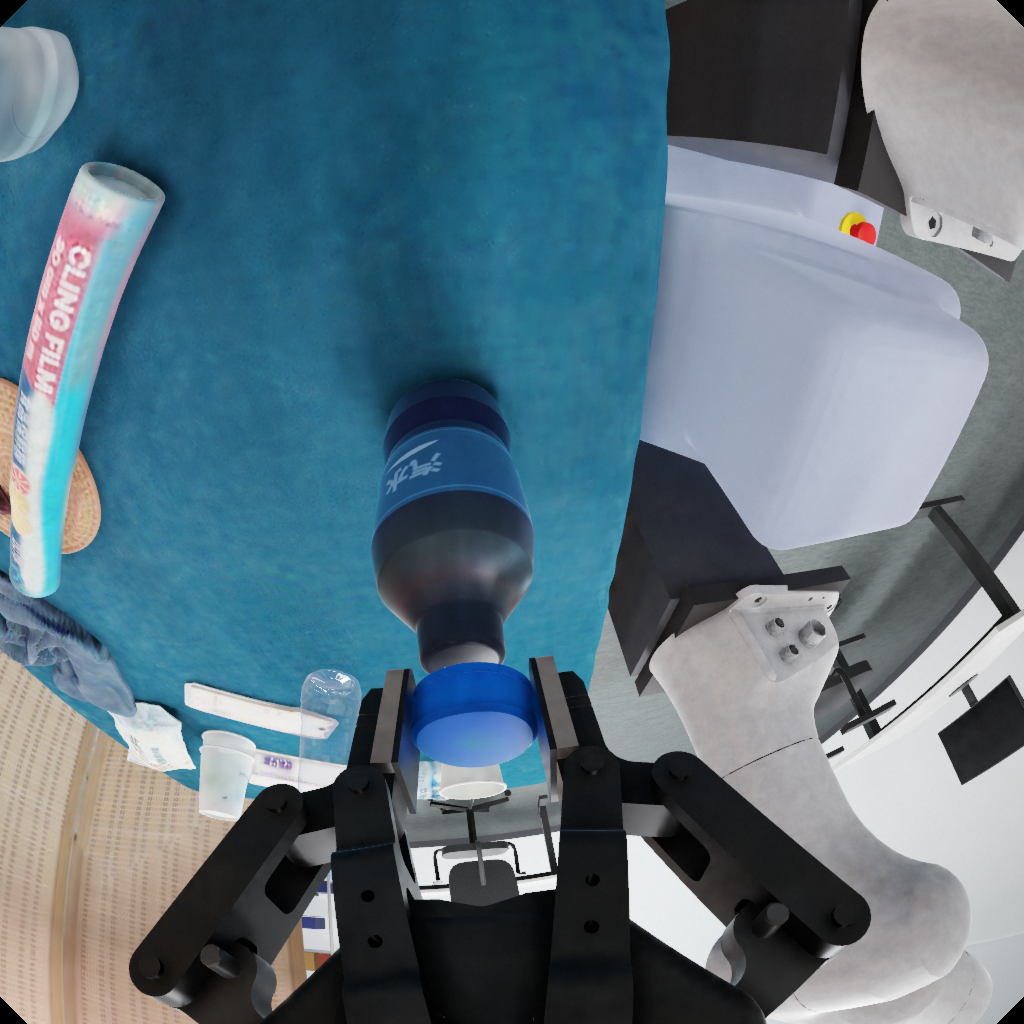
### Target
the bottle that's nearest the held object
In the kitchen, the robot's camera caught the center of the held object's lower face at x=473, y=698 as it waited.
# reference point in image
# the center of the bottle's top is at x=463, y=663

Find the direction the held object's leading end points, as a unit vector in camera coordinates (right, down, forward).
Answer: [-0.11, -0.52, 0.85]
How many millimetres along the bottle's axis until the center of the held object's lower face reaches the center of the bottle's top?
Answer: 16.8 mm
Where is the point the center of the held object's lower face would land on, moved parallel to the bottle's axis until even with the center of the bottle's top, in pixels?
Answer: x=467, y=649
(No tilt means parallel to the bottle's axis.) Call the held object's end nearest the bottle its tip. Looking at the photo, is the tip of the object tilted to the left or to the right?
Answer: To the right.
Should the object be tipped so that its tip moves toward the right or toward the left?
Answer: Its tip should move toward the left.
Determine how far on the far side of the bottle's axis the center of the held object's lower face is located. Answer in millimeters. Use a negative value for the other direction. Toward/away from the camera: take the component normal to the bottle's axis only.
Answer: -8.5
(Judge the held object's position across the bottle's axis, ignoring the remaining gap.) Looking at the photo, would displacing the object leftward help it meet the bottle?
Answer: Yes
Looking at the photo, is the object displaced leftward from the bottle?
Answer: No
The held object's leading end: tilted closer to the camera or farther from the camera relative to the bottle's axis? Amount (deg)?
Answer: Farther, 11°
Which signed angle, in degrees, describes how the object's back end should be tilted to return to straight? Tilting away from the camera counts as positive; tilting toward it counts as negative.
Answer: +11°
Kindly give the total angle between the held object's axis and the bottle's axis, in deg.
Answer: 11°
